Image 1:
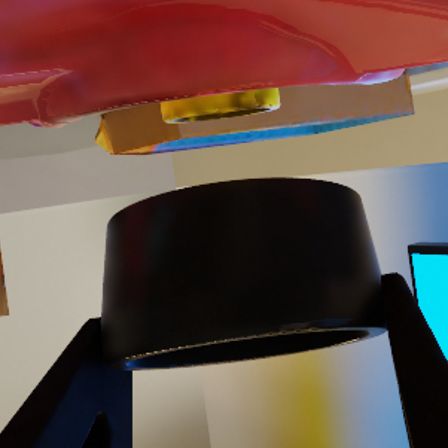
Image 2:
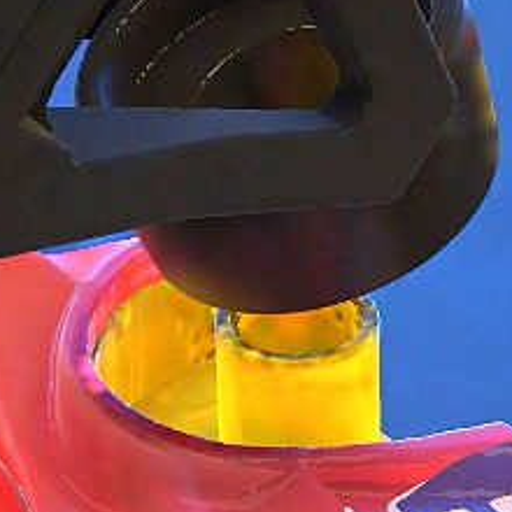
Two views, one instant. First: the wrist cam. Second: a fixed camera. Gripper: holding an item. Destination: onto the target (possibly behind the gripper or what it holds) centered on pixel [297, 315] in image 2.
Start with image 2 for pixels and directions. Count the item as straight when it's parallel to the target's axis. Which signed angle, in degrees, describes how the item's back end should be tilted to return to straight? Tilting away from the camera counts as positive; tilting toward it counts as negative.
+9°
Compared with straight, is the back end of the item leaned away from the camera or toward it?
Toward the camera
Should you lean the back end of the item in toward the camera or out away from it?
away
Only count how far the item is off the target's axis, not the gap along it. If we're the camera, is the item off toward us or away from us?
away from us
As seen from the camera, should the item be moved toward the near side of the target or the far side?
near
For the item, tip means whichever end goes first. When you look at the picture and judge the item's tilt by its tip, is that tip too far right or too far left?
The tip is too far right.
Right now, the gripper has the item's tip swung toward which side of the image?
Right
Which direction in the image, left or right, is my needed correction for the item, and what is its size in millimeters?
Left, 3.1 mm
